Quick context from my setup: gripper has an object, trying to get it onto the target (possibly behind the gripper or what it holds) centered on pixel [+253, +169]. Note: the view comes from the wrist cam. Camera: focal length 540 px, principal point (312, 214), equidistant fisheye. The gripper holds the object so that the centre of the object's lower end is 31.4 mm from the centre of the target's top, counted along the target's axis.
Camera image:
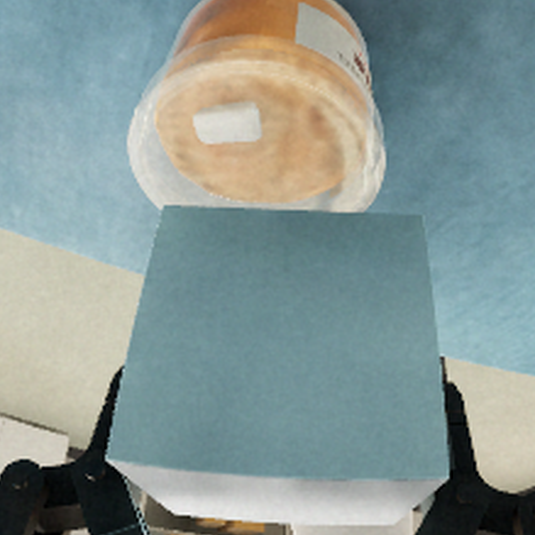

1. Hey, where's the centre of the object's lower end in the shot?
(292, 281)

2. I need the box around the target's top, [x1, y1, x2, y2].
[128, 59, 385, 248]

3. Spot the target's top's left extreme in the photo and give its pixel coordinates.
(127, 157)

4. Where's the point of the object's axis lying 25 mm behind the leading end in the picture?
(288, 353)

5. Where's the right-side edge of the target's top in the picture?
(383, 183)

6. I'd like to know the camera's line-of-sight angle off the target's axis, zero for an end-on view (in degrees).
44.9 deg

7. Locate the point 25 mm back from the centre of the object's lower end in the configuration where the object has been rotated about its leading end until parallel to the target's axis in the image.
(288, 353)

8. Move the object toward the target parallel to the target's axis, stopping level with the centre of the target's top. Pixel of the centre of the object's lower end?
(297, 206)

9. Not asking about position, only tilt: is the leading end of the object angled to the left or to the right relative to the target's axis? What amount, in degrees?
Left, 0.1 deg

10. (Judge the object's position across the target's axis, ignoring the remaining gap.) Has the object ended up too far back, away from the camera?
Yes

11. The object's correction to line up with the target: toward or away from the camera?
Toward

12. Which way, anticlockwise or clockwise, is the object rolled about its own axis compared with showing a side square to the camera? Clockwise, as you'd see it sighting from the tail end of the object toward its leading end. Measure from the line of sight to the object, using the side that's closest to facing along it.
Anticlockwise
